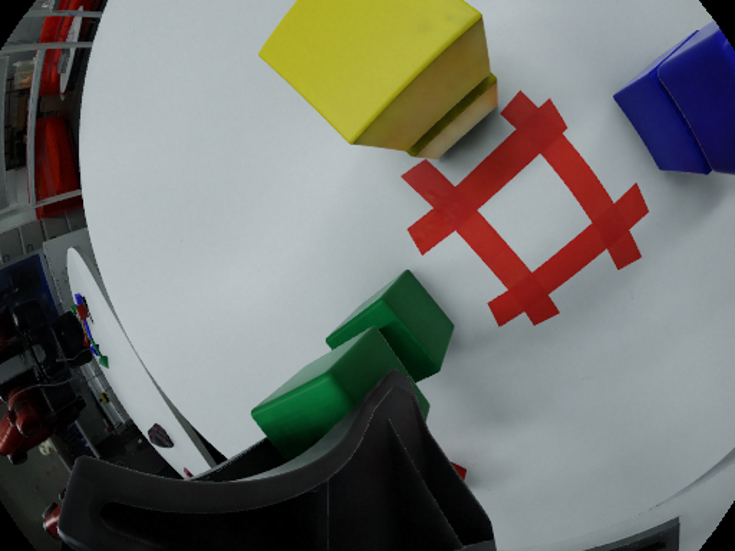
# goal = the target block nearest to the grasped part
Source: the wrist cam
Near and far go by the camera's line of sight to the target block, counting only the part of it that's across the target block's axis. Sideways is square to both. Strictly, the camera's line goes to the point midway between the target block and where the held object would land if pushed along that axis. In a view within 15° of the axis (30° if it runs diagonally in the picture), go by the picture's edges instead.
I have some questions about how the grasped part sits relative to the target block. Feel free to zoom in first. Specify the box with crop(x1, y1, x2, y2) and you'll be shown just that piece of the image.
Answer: crop(300, 260, 500, 460)
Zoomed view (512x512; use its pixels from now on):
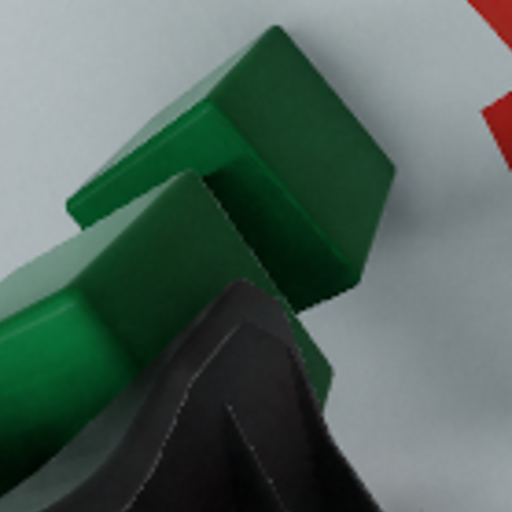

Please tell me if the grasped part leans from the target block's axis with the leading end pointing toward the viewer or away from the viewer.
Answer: away

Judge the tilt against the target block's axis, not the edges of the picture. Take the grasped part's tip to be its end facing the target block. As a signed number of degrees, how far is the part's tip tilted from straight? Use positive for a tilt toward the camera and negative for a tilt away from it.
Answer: -11.6°

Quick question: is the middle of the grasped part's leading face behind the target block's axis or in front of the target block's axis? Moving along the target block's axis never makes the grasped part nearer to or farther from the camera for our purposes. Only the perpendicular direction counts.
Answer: behind

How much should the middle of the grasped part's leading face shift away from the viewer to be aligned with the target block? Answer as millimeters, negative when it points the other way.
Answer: -5.5

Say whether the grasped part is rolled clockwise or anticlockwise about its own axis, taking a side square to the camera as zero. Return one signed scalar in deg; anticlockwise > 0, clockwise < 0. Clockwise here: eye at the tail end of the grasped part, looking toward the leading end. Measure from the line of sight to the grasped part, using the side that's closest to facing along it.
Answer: -24.1

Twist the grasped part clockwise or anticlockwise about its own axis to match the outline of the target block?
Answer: anticlockwise

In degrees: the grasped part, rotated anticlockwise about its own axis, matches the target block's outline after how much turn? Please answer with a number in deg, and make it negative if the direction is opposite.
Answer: 3.9

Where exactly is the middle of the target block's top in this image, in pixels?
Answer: (199, 248)

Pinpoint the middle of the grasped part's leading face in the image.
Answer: (167, 322)

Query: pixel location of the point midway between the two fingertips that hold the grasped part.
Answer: (136, 347)

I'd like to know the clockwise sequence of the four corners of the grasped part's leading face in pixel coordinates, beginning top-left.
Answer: (14, 269), (195, 163), (339, 370), (145, 445)

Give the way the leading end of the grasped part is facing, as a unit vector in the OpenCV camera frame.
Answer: [0.34, -0.17, 0.93]

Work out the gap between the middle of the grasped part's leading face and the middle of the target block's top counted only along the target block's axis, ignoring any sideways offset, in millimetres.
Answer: 17.5

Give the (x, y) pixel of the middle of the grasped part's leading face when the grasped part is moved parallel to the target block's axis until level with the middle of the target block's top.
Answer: (201, 272)

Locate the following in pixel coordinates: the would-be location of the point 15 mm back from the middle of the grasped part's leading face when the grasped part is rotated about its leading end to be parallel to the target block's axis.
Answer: (134, 371)

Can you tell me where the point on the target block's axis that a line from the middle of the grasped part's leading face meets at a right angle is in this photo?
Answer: (165, 297)
